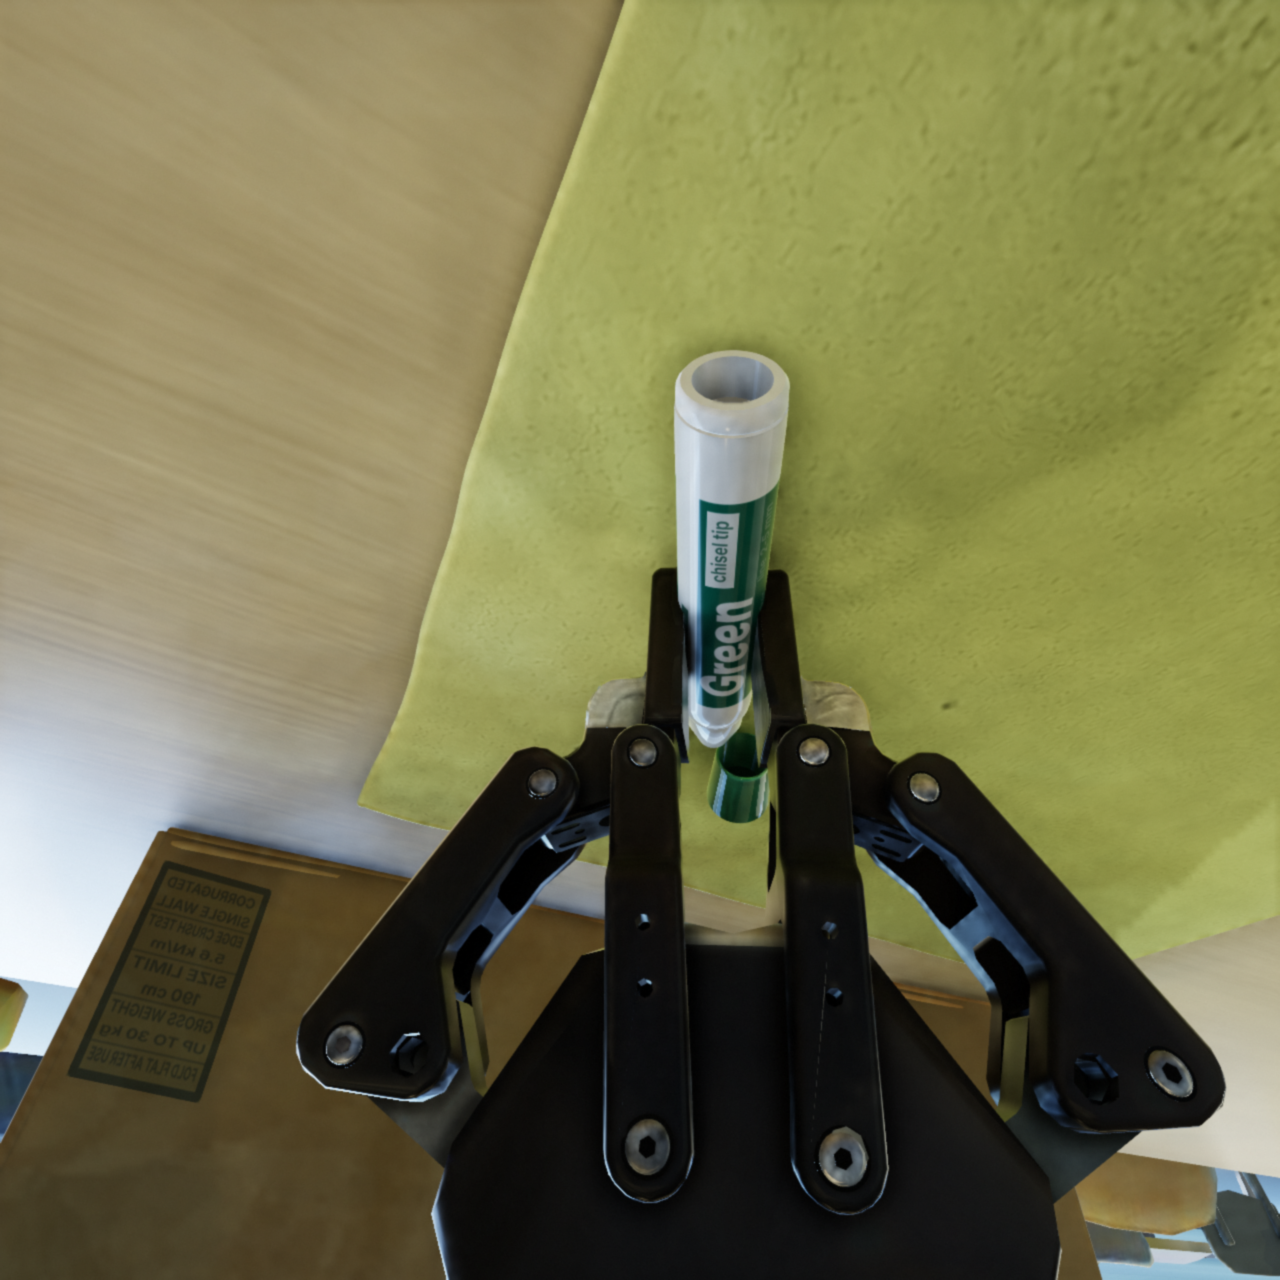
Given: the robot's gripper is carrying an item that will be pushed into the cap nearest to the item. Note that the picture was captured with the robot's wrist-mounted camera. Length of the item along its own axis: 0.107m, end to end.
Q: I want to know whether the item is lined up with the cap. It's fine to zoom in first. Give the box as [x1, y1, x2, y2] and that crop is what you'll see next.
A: [590, 610, 840, 860]
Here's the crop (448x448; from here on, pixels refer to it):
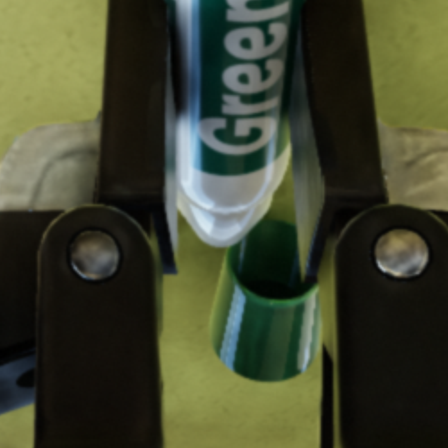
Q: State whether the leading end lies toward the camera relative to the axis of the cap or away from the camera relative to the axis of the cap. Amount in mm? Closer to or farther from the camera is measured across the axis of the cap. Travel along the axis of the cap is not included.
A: 3 mm toward
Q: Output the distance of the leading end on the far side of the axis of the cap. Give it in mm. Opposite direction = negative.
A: -3
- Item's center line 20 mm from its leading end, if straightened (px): [228, 142]
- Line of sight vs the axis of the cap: 33°
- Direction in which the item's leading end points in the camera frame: [0.05, 0.61, 0.79]
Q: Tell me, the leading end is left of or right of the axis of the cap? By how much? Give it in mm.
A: 9 mm left
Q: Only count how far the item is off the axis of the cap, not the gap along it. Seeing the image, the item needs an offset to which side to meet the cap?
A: The right
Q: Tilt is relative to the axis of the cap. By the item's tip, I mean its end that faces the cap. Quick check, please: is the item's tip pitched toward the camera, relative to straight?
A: No
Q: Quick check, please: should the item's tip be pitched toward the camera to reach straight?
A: Yes
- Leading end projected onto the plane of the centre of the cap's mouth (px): [216, 267]
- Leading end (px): [220, 223]
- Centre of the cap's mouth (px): [276, 260]
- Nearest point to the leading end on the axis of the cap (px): [282, 215]
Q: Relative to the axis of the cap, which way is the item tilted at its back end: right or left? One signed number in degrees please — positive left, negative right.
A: +1
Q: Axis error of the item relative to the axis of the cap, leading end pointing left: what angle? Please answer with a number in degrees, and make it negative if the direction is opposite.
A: -1
